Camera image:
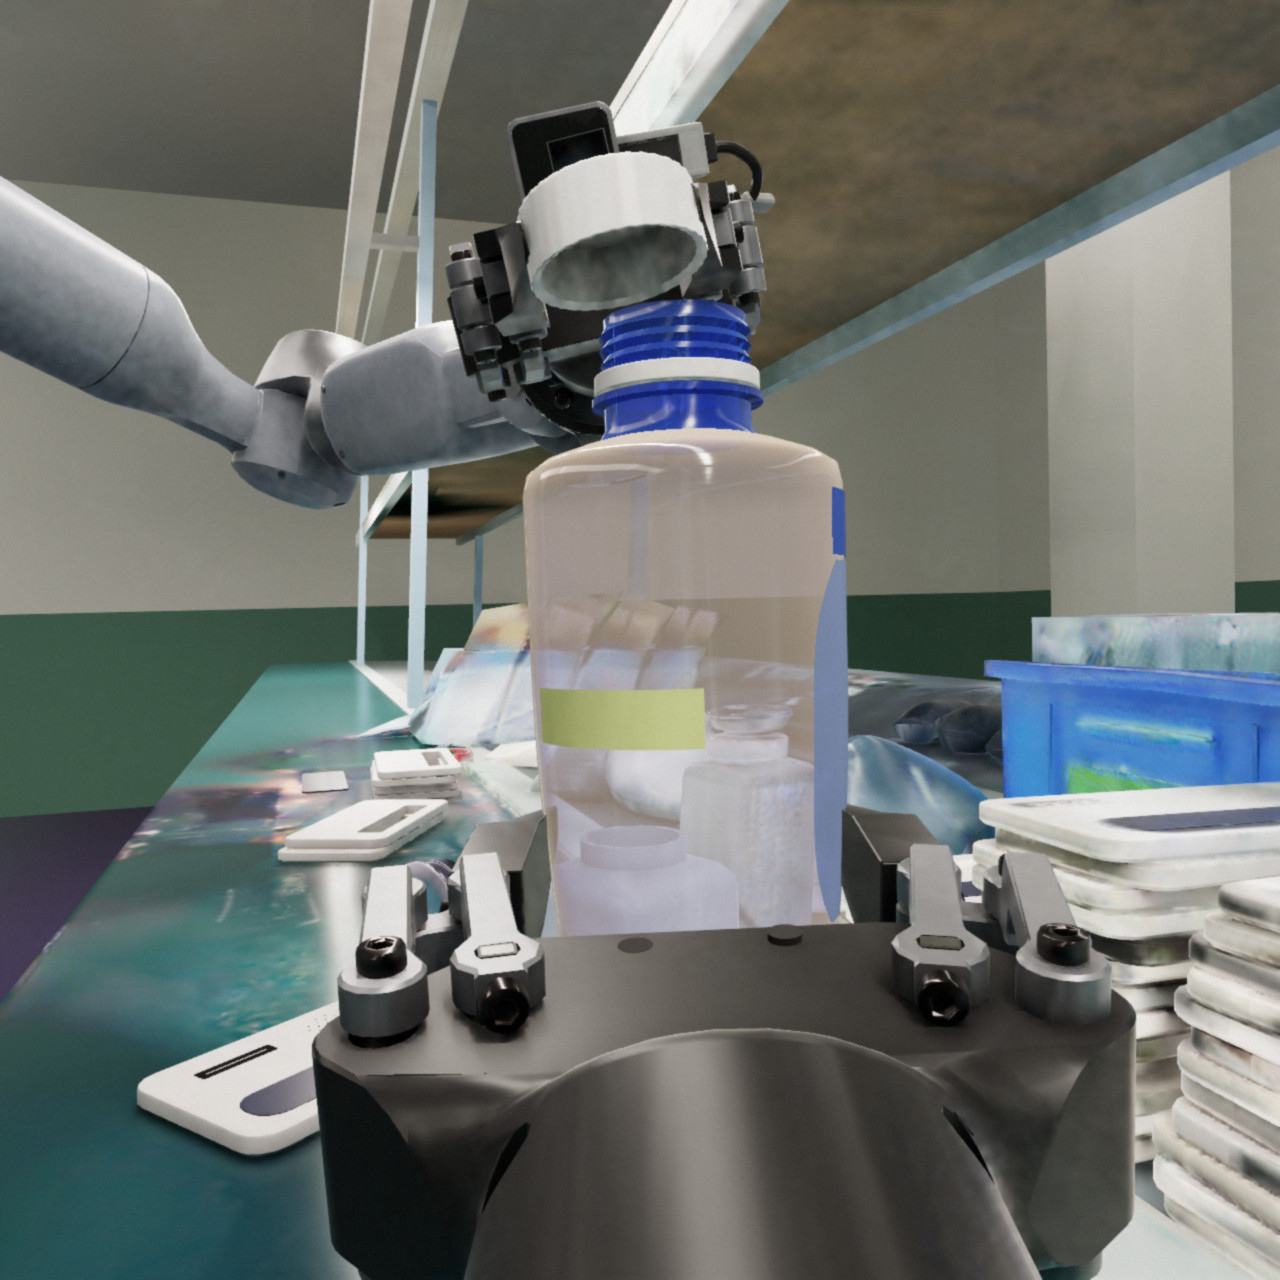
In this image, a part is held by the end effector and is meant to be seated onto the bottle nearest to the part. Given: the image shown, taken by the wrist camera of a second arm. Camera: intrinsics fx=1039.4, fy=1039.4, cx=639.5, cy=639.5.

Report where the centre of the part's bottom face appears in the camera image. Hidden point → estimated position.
[620, 271]
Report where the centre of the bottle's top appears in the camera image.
[674, 320]
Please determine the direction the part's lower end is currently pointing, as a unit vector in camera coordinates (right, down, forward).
[0.21, 0.97, -0.08]
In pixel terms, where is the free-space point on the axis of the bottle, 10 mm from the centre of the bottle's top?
[673, 272]
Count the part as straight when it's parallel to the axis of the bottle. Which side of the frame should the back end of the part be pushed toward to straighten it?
Right
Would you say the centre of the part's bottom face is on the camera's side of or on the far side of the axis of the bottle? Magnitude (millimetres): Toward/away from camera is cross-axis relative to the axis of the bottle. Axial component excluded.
Camera's side, 7 mm
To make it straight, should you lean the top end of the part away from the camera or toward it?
toward
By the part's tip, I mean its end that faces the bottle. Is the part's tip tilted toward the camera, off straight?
Yes.
